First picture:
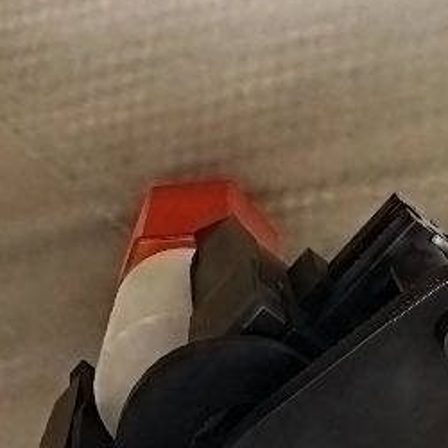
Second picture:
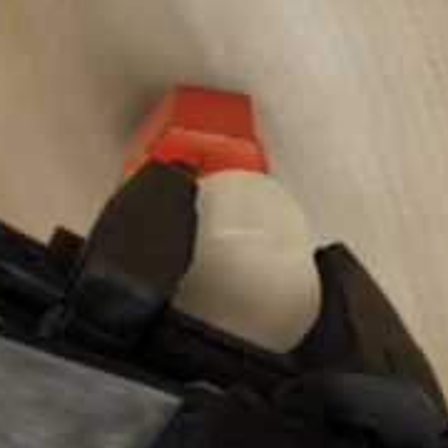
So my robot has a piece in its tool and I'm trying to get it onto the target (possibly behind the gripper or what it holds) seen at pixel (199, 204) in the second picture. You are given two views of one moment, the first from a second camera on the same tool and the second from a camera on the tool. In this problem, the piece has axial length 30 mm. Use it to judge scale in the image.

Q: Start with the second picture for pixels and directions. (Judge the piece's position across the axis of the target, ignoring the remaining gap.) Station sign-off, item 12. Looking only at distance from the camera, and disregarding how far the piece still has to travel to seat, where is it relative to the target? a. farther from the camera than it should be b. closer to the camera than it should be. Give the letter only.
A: b
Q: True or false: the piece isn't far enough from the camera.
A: True
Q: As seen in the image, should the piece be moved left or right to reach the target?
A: Left
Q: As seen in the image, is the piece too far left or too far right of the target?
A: Too far right
